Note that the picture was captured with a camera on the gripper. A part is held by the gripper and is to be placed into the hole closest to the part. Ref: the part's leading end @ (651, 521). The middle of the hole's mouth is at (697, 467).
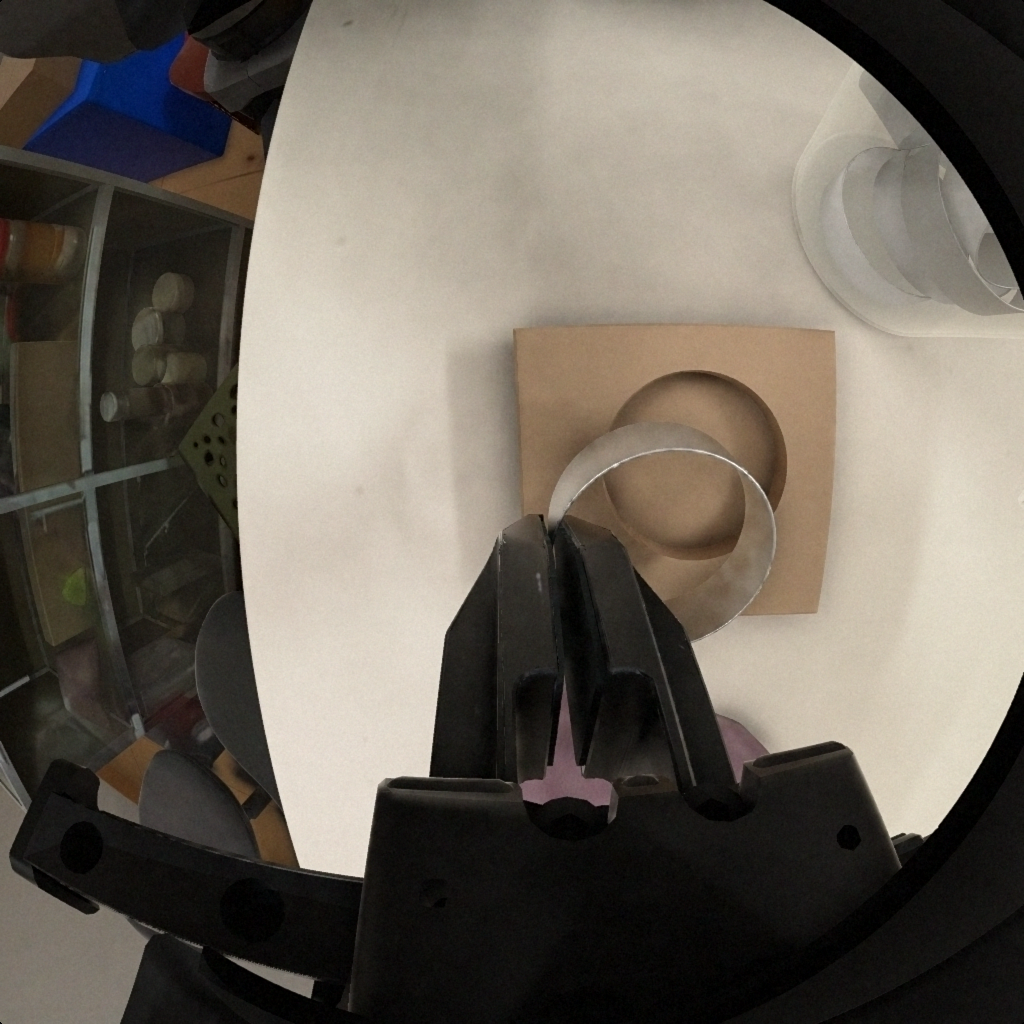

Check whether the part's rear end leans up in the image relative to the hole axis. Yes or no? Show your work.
Leading end at (651, 521)
10 mm back along its center line: (659, 543)
If it were straight, that would be at (654, 533)
The difference has a component of 10.0 px down in the image
At about 4.59 px/mm, that's 10.0 / 4.59 = 2.2 mm
Its rear end leans asin(2.2 / 10) = 13° that way, so its leading end points up in the image
=> No
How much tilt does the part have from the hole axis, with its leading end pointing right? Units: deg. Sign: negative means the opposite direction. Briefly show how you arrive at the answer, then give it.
Leading end at (651, 521)
10 mm back along its center line: (659, 543)
If it were straight, that would be at (654, 533)
The difference has a component of 6.1 px right
At about 4.68 px/mm, that's 6.1 / 4.68 = 1.3 mm
Its rear end leans asin(1.3 / 10) = 7° that way, so its leading end points left
=> -7
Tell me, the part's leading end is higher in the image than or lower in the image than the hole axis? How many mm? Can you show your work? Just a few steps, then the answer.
Leading end at (651, 521), hole at (697, 467)
Gap along the axis ≈ 17.3 mm
Pushed straight in, it lands at (646, 504)
Its miss has a component of 39.7 px down in the image
Scale that way ≈ 3.8 px/mm
Offset = 39.7 / 3.8 = 10.4 mm
=> Lower, 10.4 mm
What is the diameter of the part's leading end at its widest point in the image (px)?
203 px
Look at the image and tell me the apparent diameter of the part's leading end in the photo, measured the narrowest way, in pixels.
179 px
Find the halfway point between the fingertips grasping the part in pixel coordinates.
(547, 523)
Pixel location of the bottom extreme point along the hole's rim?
(689, 560)
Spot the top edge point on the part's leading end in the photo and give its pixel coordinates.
(661, 421)
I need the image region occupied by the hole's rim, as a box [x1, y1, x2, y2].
[601, 369, 787, 560]
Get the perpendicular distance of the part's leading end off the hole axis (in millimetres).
16.5 mm
